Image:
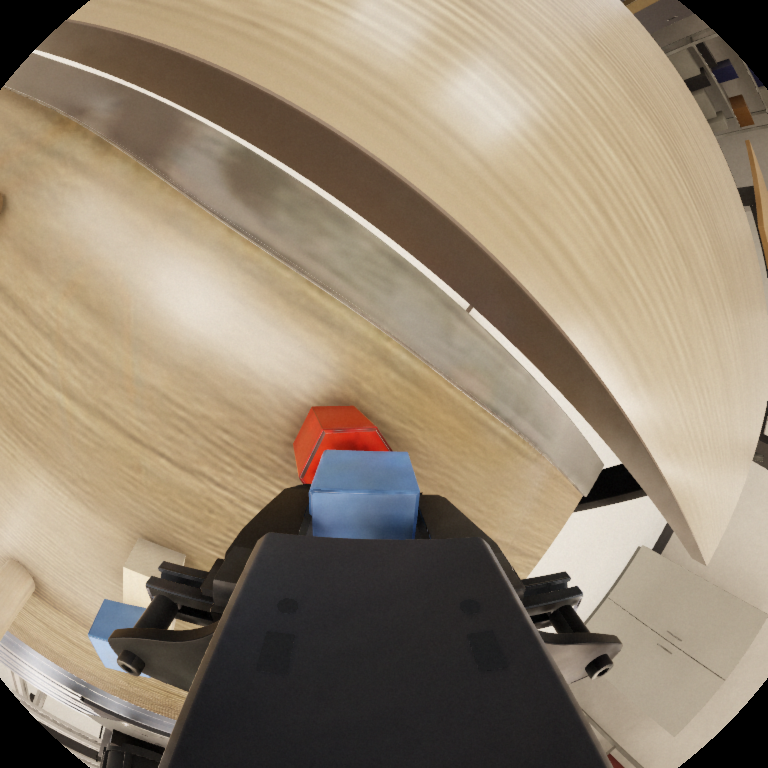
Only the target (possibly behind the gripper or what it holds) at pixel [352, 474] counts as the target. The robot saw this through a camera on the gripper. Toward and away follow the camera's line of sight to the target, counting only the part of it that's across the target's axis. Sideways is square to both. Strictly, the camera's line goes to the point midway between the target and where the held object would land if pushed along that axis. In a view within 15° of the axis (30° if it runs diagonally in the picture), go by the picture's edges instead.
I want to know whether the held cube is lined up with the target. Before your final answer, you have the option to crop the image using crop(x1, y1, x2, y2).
crop(270, 340, 490, 560)
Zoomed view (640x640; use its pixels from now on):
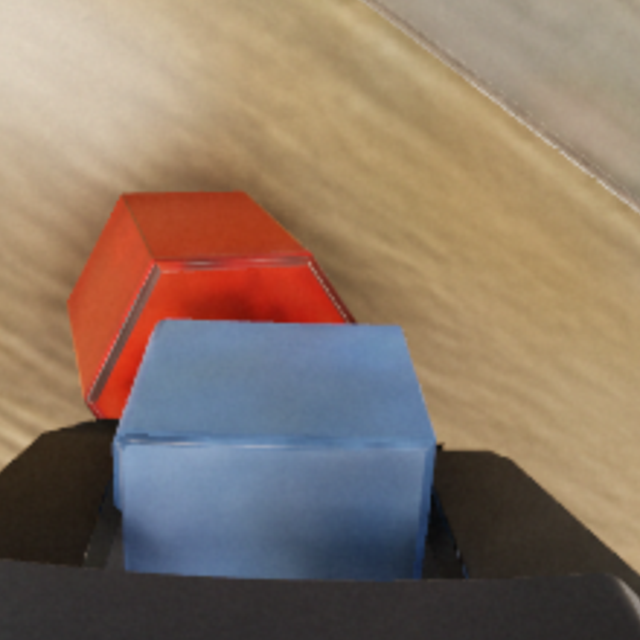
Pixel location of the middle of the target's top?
(238, 390)
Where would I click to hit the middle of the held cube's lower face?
(273, 438)
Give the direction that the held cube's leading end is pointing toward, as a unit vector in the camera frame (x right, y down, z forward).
[-0.05, -0.15, 0.99]
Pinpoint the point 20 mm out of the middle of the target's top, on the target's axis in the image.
(276, 457)
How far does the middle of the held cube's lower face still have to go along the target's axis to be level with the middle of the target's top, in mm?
18.3 mm
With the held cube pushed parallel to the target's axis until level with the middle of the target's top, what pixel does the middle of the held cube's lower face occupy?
(239, 378)
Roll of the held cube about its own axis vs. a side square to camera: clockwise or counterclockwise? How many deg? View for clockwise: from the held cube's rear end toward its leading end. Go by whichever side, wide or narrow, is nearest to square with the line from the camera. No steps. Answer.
clockwise, 1°
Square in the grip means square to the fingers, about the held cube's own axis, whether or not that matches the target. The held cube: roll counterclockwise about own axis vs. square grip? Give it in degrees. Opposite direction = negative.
0
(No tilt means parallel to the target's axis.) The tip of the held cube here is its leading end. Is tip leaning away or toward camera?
away
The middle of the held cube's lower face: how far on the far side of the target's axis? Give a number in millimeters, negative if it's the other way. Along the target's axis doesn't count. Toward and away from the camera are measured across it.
-1.5
